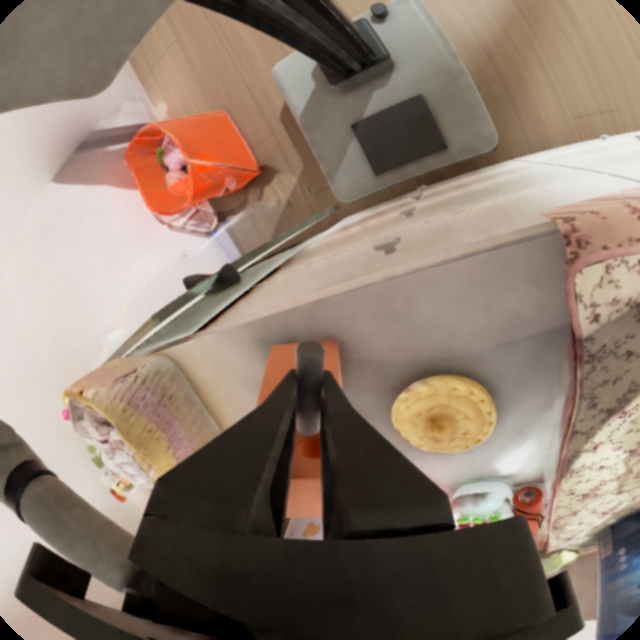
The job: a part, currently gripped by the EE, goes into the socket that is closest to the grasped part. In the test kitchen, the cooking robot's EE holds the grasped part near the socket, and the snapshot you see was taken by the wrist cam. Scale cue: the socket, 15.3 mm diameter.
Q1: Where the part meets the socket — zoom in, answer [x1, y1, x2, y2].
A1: [230, 360, 360, 490]
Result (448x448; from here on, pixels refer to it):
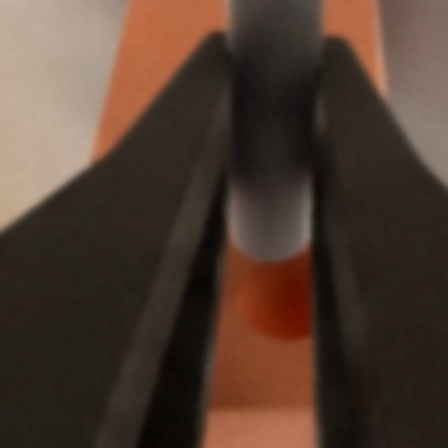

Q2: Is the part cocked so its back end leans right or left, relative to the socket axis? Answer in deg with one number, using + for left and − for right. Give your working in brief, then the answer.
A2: Leading end at x=270, y=237
30 mm back along its center line: x=274, y=67
If it were straight, that would be at x=231, y=64
The difference has a component of 41.3 px right
At about 9.2 px/mm, that's 41.3 / 9.2 = 4.5 mm
Its back end leans asin(4.5 / 30) = 9° that way, so its leading end points left
Answer: -9

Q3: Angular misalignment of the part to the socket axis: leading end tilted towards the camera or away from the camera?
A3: Away

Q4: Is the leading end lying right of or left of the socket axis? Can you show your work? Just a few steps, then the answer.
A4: Leading end at x=270, y=237, socket at x=294, y=294
Gap along the axis ≈ 13.2 mm
Pushed straight in, it lands at x=284, y=297
Its miss has a component of 10.6 px left
Scale that way ≈ 7.33 px/mm
Offset = 10.6 / 7.33 = 1.4 mm
Answer: Left
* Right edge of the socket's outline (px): x=349, y=282
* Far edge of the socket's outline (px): x=284, y=253
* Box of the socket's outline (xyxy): [238, 251, 350, 340]
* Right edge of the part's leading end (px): x=309, y=232
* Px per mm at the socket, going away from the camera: 5.7
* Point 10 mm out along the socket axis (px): x=284, y=250
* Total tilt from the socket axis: 9 deg
